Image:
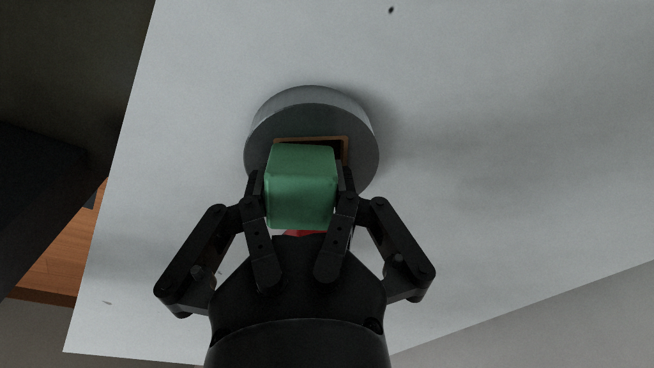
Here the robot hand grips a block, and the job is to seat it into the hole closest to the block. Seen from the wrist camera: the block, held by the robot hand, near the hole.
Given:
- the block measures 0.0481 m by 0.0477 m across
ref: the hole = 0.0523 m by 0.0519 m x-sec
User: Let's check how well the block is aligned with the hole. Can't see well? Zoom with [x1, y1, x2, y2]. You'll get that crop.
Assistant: [220, 90, 380, 250]
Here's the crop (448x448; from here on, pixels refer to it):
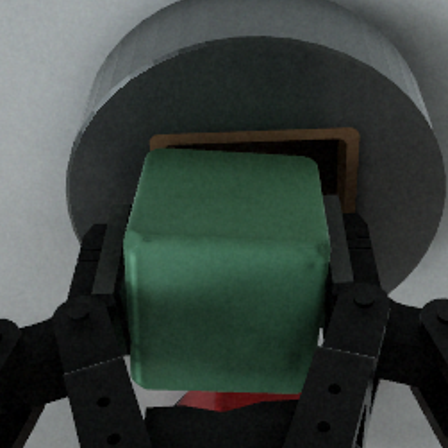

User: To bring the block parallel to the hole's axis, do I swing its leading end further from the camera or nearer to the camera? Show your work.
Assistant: If it were straight, the block would be seen about 40° from end-on
It's seen about 31° from end-on
Its back end leans 40 - 31 = 9° nearer to the camera, so its leading end points further from the camera
=> Nearer

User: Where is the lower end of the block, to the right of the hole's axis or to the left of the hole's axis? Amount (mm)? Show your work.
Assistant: Leading end at x=230, y=222, hole at x=259, y=214
Gap along the axis ≈ 3.7 mm
Pushed straight in, it lands at x=230, y=214
Its miss has a component of 28.9 px to the left
Scale that way ≈ 3.3 px/mm
Offset = 28.9 / 3.3 = 8.8 mm
=> 8.8 mm left

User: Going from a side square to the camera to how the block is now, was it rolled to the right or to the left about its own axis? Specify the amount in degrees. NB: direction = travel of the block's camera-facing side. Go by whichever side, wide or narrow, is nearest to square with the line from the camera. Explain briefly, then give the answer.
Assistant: Across its leading end, its midline runs from x=150, y=218 to x=308, y=226
Square to the camera, that would run from x=150, y=217 to x=308, y=226
So it's rolled about 0°
=> 0°

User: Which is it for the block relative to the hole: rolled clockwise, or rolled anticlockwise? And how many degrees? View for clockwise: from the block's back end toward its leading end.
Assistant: 6° clockwise

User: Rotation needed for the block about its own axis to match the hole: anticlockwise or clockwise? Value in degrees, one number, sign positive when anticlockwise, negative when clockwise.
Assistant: +6

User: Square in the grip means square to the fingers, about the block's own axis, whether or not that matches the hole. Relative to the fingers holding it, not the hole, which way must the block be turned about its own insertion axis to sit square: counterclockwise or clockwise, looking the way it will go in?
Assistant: Counterclockwise

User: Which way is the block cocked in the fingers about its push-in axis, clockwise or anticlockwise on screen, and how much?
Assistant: clockwise, 6°
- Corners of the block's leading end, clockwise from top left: x=148, y=144, x=316, y=154, x=301, y=289, x=152, y=283
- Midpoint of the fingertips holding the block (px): x=228, y=234
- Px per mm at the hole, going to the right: 3.3
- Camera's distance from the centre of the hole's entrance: 22.1 cm
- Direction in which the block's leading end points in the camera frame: [-0.05, -0.57, 0.82]
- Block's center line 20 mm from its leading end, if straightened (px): x=229, y=268
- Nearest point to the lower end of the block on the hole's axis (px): x=259, y=222
